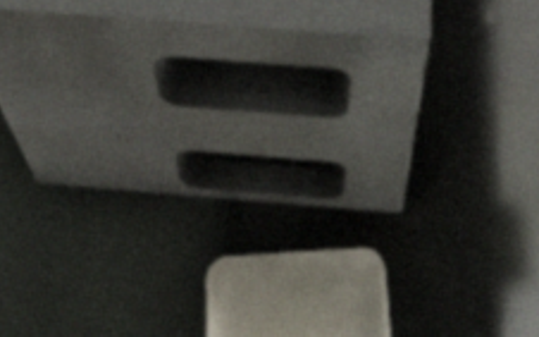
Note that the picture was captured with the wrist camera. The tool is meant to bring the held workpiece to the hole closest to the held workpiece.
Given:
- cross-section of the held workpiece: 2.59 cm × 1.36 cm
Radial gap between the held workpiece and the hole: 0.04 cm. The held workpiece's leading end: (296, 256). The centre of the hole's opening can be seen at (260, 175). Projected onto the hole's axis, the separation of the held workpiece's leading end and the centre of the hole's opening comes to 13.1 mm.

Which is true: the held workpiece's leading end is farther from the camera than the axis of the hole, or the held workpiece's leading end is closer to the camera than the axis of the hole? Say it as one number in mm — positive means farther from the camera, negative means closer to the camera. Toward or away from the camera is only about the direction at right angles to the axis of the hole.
-3.4
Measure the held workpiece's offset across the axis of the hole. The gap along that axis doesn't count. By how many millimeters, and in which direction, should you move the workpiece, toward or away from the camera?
3.4 mm away from the camera
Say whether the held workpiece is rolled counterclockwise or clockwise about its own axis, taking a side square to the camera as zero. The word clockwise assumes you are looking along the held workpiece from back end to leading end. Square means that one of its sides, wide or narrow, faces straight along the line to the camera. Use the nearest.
counterclockwise
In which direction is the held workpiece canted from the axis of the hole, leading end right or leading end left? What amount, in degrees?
left, 9°
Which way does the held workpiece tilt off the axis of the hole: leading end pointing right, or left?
left
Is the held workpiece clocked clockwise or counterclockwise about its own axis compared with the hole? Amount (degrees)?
counterclockwise, 5°
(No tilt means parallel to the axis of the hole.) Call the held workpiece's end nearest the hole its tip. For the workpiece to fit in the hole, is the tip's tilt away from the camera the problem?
No
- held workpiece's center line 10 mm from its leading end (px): (300, 330)
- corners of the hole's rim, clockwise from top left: (172, 149), (346, 163), (344, 200), (181, 186)
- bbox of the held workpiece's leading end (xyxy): [206, 242, 380, 270]
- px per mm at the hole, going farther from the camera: 2.6
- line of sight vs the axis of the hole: 67°
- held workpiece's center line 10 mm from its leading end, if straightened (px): (290, 327)
